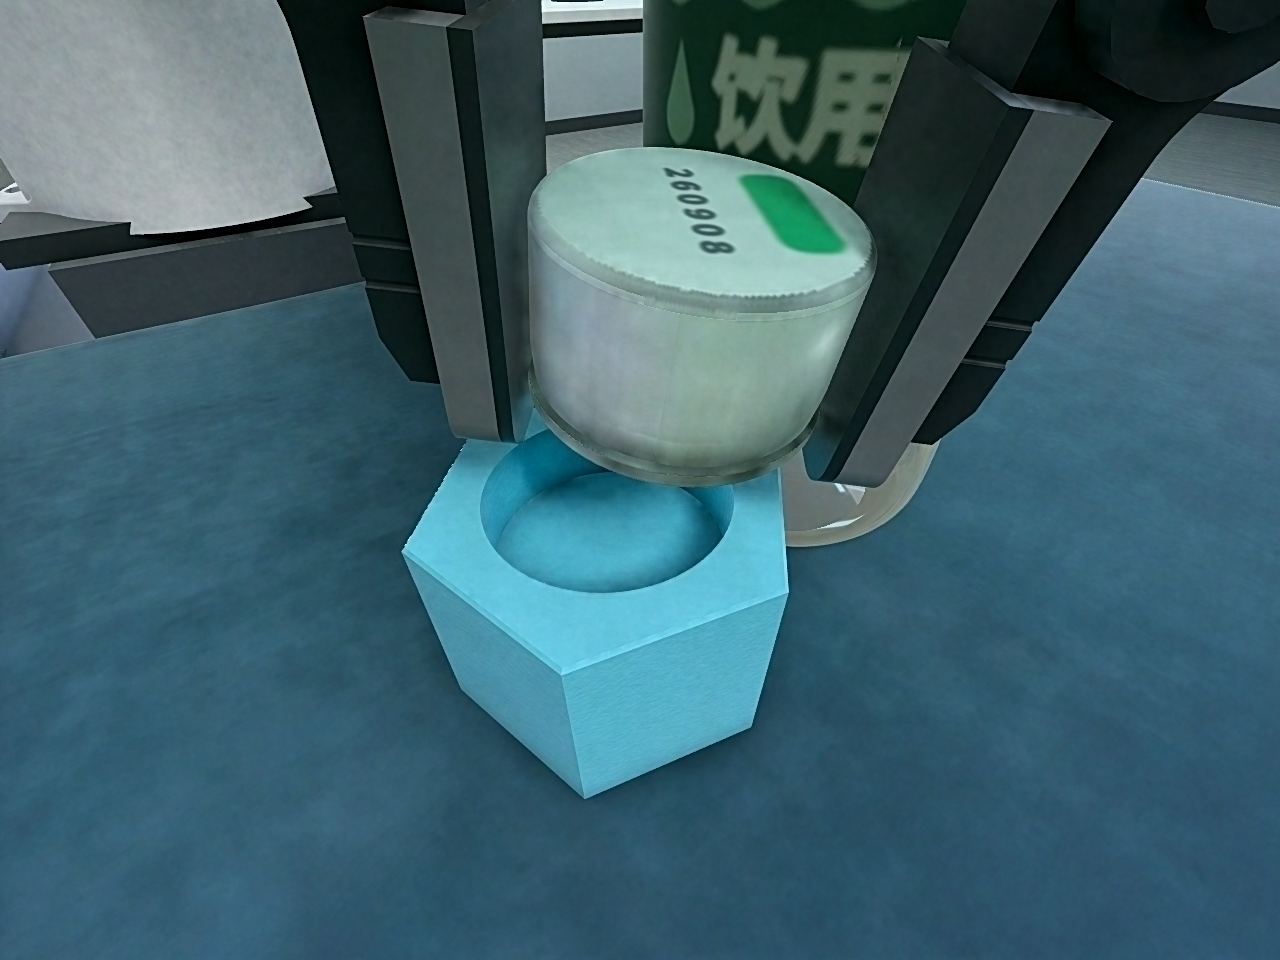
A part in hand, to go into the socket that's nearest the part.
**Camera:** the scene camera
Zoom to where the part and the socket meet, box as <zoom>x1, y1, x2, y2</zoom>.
<zoom>230, 110, 860, 740</zoom>
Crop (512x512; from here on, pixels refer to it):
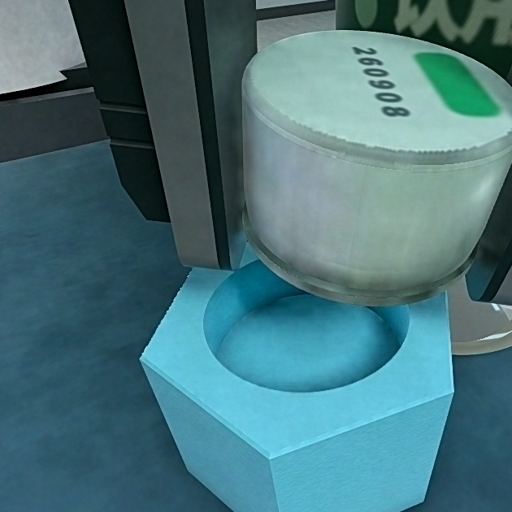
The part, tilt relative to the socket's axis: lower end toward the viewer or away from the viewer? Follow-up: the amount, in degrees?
Away, 5.9°
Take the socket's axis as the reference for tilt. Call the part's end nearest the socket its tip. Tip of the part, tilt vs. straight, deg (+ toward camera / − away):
-5.9°
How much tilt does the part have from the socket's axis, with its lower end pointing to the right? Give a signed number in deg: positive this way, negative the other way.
-6.2
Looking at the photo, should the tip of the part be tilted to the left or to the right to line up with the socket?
To the right.
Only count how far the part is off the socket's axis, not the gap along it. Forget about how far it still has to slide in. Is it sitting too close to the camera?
Yes
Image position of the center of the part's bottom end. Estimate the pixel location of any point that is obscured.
(360, 220)
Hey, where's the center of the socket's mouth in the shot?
(307, 309)
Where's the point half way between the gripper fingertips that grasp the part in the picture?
(363, 211)
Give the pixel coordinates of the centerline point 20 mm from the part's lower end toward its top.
(386, 80)
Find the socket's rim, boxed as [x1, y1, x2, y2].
[203, 249, 409, 392]
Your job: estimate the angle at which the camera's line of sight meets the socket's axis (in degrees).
47.0°
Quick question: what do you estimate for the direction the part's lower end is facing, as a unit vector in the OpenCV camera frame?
[-0.10, 0.67, 0.74]
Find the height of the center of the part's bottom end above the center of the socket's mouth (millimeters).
18.8 mm
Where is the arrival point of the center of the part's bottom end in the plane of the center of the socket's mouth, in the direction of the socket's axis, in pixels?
(356, 314)
